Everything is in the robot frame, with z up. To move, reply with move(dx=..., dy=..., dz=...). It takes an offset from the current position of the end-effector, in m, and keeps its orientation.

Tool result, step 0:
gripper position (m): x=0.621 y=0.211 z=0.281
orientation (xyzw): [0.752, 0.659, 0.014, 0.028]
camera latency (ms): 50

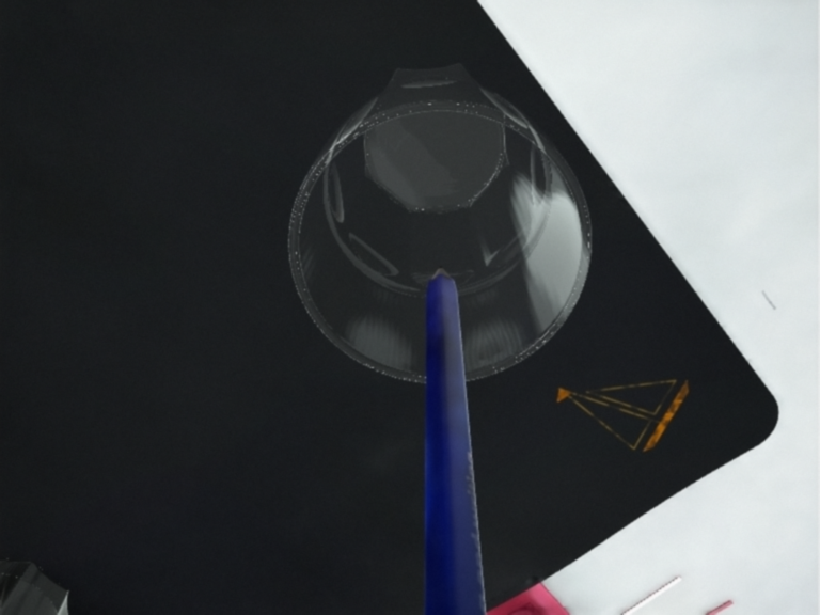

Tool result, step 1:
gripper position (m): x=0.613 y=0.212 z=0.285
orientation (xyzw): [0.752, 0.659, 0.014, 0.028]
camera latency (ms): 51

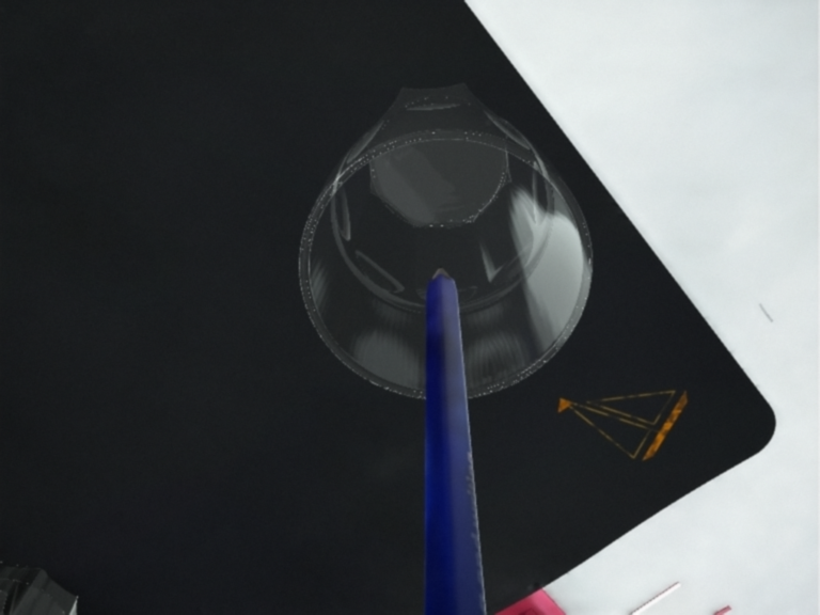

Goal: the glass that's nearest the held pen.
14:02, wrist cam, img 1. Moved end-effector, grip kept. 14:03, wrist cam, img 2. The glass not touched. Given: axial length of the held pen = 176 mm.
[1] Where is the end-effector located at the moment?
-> x=0.613 y=0.212 z=0.285
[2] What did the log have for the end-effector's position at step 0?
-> x=0.621 y=0.211 z=0.281
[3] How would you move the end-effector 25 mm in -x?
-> move(dx=-0.025, dy=0.000, dz=0.000)
